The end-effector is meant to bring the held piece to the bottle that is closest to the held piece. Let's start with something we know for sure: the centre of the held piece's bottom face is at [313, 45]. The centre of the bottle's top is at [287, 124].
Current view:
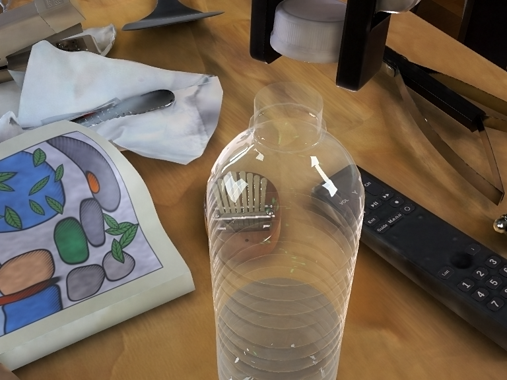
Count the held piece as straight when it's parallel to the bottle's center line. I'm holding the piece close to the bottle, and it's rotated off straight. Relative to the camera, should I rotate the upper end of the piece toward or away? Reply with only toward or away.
toward

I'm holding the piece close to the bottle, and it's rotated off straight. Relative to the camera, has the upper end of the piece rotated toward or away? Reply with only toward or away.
away

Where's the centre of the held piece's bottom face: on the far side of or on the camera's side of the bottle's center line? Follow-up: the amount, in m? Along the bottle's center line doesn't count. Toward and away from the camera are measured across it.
far side, 0.0032 m

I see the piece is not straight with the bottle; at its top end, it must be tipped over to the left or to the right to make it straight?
It must be tipped to the left.

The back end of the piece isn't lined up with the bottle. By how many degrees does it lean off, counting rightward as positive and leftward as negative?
+3°

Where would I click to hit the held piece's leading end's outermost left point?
[269, 41]

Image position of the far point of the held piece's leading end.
[313, 30]

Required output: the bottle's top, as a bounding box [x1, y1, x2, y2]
[248, 100, 327, 149]

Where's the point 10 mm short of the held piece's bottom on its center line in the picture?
[317, 15]

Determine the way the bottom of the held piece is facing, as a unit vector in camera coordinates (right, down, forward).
[-0.07, 0.82, 0.57]

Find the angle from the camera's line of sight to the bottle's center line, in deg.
52°

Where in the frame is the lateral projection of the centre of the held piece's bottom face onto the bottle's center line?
[291, 50]

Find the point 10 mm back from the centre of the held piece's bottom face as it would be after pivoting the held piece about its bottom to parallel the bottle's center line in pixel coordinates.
[315, 17]

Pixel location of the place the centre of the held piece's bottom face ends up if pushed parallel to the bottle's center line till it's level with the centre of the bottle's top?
[308, 119]
